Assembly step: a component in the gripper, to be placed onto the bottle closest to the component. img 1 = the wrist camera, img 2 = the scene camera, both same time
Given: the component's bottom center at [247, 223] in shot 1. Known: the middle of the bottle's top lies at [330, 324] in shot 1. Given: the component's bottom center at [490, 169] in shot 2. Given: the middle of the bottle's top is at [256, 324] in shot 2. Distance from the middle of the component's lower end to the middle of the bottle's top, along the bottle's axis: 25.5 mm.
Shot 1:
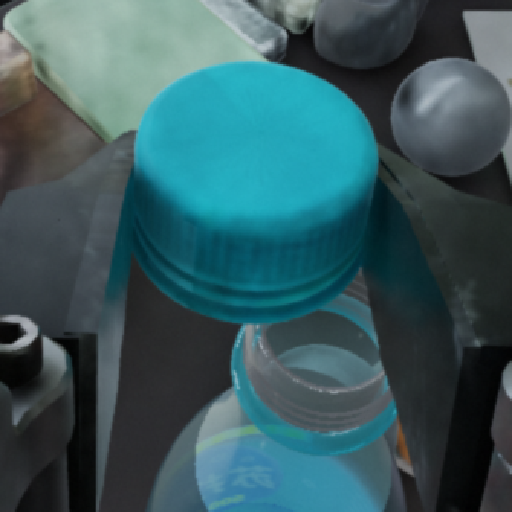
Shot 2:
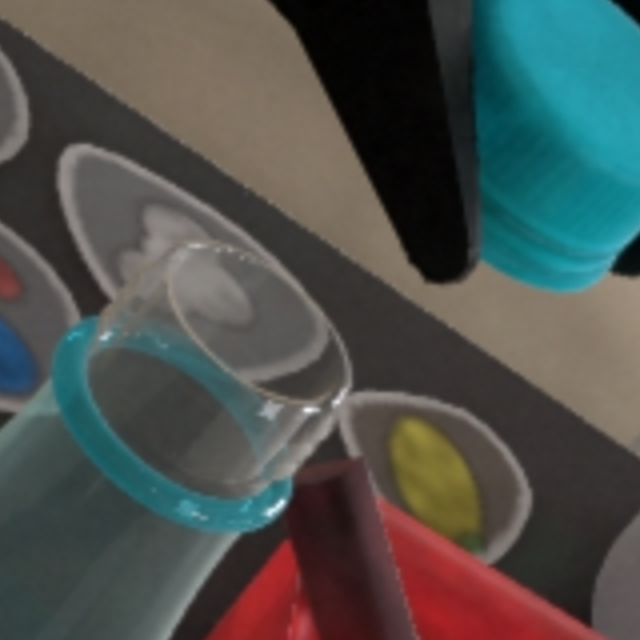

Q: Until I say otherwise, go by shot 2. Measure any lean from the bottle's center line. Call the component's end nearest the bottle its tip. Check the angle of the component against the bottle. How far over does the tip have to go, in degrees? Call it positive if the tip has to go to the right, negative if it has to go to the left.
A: +5°
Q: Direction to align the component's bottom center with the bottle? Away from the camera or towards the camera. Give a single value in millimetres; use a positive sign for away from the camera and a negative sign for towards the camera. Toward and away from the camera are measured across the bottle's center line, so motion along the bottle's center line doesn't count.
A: -12.0
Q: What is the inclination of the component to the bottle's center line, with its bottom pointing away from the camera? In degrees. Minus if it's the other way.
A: 4
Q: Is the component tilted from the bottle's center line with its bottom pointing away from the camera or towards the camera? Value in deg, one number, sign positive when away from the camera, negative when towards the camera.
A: 4
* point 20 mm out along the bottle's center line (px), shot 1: [349, 256]
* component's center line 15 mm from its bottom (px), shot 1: [257, 146]
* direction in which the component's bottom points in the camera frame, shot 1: [-0.06, 0.71, 0.70]
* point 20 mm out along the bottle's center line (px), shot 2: [366, 194]
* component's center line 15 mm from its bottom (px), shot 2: [583, 80]
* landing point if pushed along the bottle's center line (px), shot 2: [351, 331]
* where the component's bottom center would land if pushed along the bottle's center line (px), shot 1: [238, 314]
